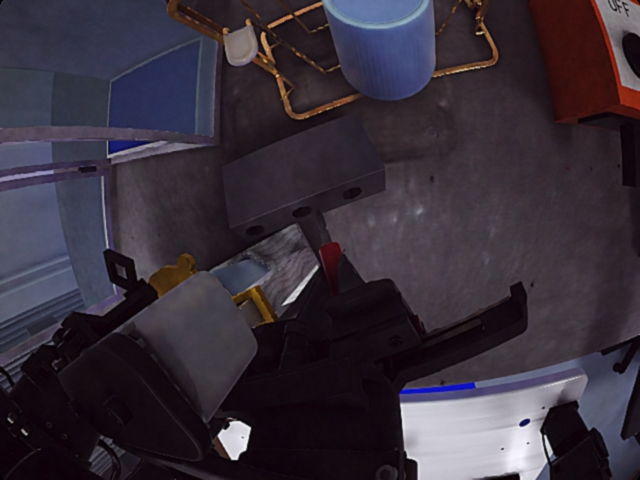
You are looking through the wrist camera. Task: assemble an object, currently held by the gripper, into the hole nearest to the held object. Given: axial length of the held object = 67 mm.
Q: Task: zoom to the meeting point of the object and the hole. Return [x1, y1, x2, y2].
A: [250, 160, 370, 280]
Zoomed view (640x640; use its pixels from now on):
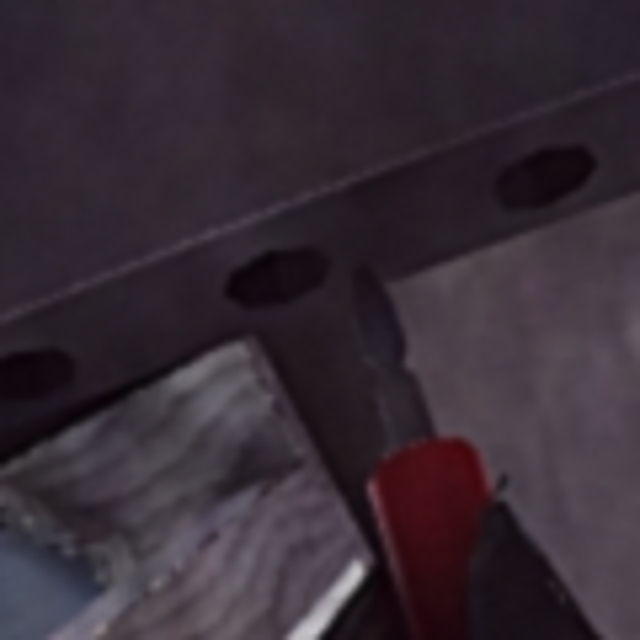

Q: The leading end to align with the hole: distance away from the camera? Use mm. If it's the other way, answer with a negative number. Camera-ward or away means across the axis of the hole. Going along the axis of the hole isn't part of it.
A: +0.4
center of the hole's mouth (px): [278, 278]
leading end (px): [360, 268]
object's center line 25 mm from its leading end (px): [408, 419]
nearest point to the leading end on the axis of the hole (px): [283, 293]
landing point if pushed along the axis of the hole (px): [355, 252]
